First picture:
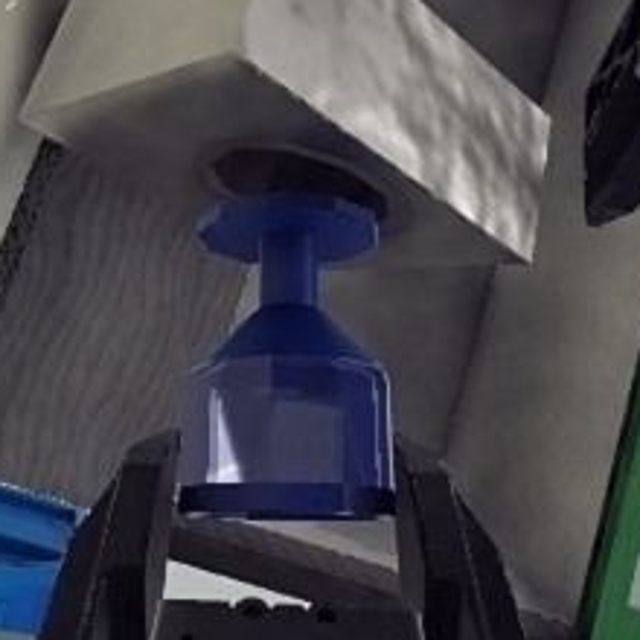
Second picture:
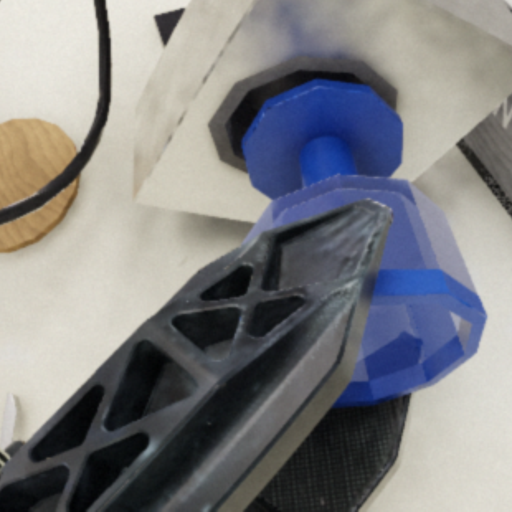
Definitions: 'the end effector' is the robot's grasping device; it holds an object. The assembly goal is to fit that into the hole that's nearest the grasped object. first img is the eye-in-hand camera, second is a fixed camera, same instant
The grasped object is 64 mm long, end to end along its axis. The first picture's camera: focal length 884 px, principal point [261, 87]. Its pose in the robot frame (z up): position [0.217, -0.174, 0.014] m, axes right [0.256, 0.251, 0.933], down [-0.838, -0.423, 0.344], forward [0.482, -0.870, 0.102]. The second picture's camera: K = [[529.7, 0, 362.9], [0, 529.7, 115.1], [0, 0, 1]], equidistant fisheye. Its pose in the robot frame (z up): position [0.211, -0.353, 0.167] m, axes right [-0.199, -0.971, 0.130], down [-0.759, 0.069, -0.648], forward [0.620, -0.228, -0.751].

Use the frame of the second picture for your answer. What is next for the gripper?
Swing the object's tail end 14° to the far side, pivoting on its leading end. Shift the object 0.35 cm left. Then guide it straight in.
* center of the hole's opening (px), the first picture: [299, 190]
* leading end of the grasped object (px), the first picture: [288, 224]
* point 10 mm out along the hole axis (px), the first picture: [289, 228]
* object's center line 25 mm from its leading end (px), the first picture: [288, 328]
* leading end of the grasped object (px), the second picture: [323, 147]
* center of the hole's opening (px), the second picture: [305, 126]
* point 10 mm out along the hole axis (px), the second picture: [312, 155]
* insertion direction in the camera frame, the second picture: [-0.24, -0.76, 0.61]
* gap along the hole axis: 0.78 cm
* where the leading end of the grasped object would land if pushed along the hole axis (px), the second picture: [318, 124]
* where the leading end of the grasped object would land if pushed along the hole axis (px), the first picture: [296, 195]

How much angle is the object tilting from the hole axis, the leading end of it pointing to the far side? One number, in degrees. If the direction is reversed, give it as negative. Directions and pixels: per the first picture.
+1
